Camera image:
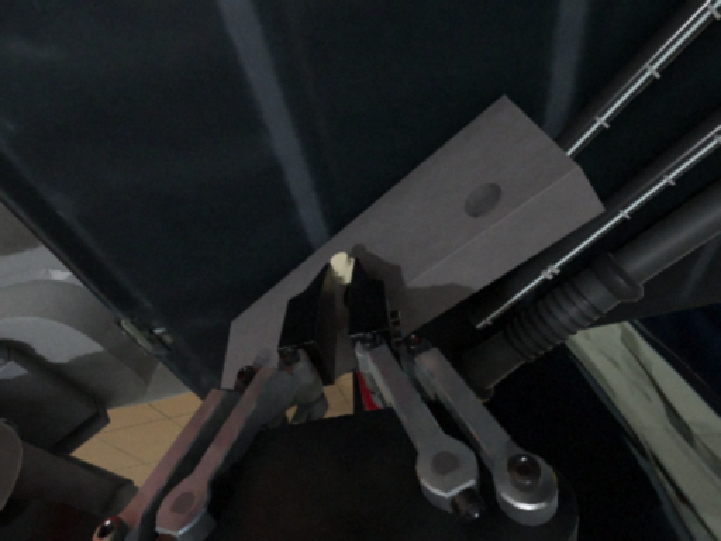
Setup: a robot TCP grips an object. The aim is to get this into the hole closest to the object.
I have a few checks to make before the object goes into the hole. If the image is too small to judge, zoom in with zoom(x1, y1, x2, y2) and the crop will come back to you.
zoom(280, 180, 430, 330)
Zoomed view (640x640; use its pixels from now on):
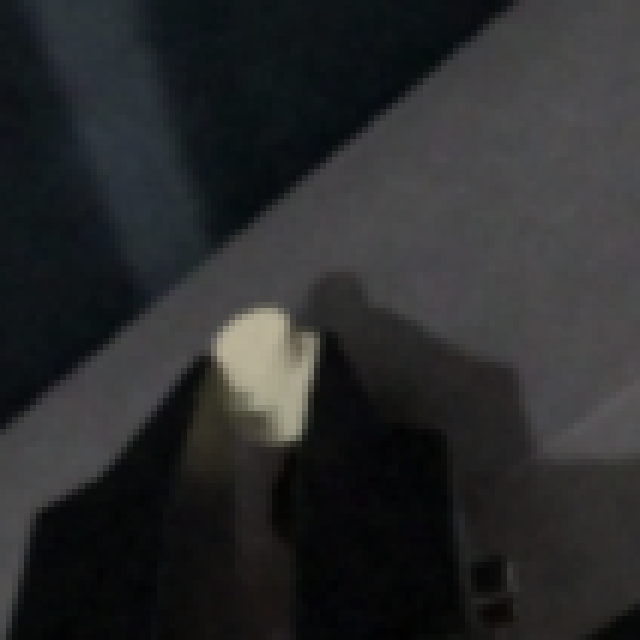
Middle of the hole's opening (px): (321, 480)
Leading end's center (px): (289, 406)
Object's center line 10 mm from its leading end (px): (250, 336)
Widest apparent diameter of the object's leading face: 114 px
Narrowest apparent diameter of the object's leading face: 69 px
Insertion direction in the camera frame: [0.67, 0.48, 0.56]
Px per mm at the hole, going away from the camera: 5.4
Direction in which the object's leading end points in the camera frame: [0.36, 0.71, 0.61]

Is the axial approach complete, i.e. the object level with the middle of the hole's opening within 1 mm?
No
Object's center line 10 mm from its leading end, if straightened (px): (219, 358)
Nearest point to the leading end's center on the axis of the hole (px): (257, 437)
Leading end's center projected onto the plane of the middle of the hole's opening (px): (353, 450)

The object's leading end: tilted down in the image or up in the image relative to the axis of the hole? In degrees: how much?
Down, 21.0 deg

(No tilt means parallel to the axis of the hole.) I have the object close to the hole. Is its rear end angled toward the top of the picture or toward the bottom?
Top

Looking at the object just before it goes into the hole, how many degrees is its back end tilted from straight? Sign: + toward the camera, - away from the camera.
+7.9°

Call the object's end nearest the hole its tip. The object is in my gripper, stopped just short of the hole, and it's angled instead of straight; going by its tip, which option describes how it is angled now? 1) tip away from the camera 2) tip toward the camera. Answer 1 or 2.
1

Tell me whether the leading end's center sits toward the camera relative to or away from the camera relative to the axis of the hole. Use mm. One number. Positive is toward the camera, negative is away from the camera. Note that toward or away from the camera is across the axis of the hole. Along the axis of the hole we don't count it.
+1.7
